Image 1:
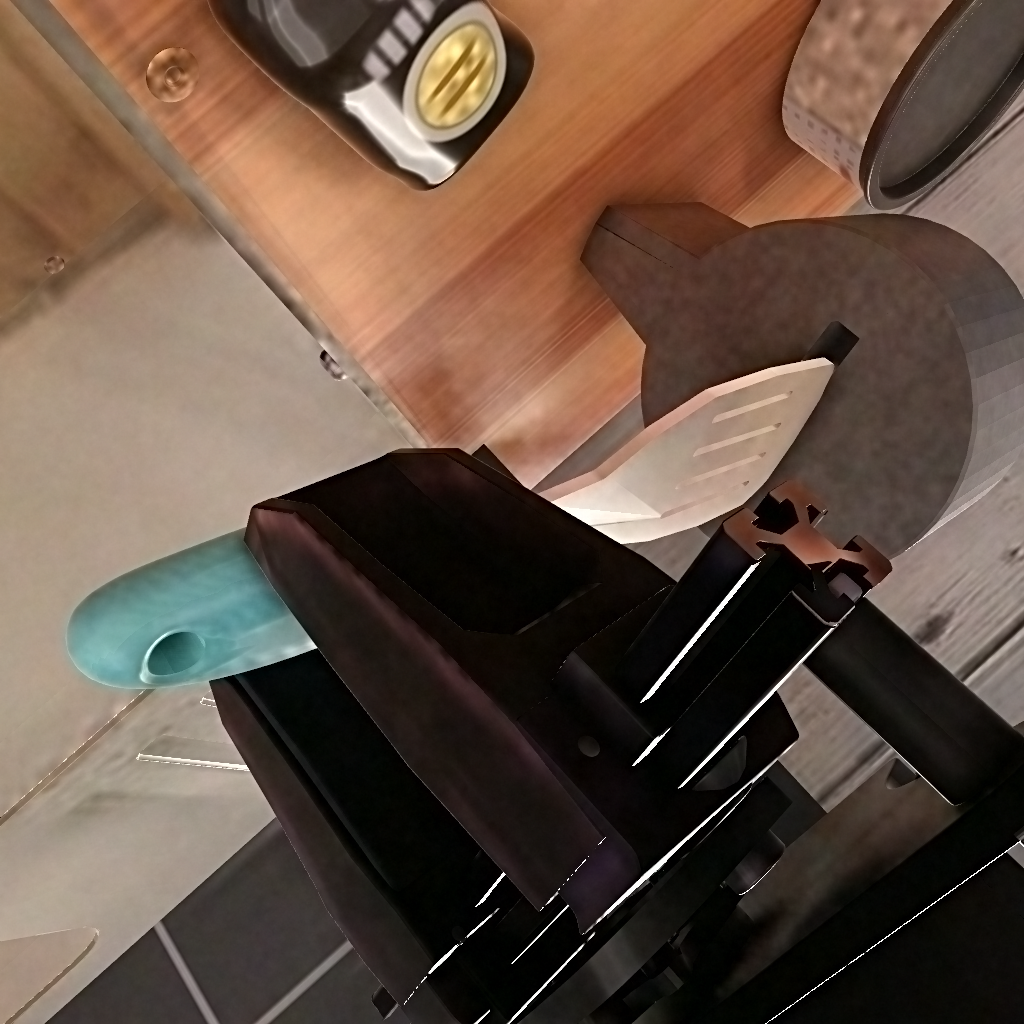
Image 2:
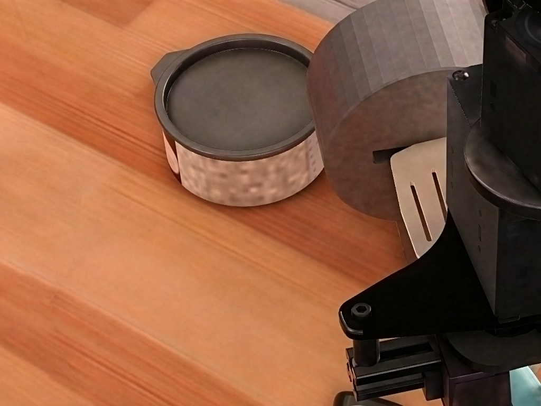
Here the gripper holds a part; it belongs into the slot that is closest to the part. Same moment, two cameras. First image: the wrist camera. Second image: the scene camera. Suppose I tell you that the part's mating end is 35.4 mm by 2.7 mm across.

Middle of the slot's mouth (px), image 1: x=786, y=406
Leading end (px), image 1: x=795, y=429
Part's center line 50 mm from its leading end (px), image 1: x=641, y=480
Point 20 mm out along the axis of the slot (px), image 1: x=734, y=425
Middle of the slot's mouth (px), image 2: x=431, y=149
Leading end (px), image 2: x=438, y=140
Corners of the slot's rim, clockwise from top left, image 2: x=372, y=151, x=490, y=134, x=489, y=148, x=372, y=165
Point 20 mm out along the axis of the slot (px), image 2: x=445, y=193
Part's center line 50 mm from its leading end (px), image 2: x=474, y=259
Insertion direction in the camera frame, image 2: [-0.14, -0.73, 0.67]
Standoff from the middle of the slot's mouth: 0.5 mm
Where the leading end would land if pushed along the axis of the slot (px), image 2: x=438, y=139
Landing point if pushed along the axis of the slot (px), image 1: x=796, y=429

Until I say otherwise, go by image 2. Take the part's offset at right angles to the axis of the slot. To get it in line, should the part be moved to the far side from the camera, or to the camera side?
To the far side from the camera, 3.7 mm.

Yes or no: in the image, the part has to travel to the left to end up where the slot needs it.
Yes

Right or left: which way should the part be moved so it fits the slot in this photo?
left

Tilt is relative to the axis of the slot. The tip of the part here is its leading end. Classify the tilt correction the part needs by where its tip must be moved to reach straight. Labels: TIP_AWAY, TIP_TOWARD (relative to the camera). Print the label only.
TIP_AWAY

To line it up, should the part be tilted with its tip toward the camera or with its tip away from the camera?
Tilt it 2° with its tip away from the camera.

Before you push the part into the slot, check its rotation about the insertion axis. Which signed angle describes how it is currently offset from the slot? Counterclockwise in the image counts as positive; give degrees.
+6°

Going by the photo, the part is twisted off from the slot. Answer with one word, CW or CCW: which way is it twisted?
CCW
